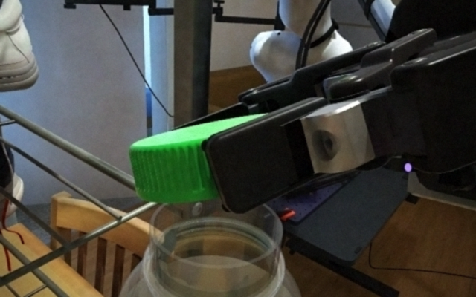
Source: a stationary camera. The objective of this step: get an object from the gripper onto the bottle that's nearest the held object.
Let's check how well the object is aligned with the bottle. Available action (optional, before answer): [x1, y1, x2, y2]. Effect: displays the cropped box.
[50, 27, 320, 297]
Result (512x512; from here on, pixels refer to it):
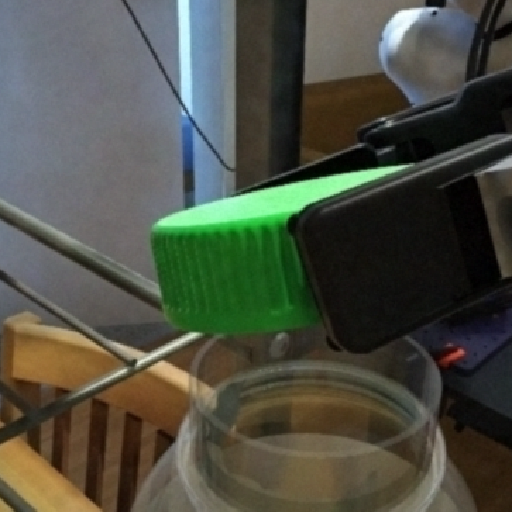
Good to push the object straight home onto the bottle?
Not yet. Swing the object's back end 14° right and 14° toward the camera, pivoting on its lower end. Then guide it straight on.
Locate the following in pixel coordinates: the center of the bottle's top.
[317, 369]
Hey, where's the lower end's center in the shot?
[324, 278]
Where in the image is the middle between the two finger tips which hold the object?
[245, 273]
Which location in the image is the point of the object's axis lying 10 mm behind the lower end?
[314, 227]
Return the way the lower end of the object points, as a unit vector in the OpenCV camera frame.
[0.19, 0.97, 0.16]
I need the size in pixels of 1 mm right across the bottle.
5.0
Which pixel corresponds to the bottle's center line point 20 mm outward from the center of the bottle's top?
[322, 281]
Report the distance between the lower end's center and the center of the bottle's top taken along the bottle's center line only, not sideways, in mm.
20.4
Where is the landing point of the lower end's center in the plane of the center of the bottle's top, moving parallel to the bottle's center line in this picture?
[319, 369]
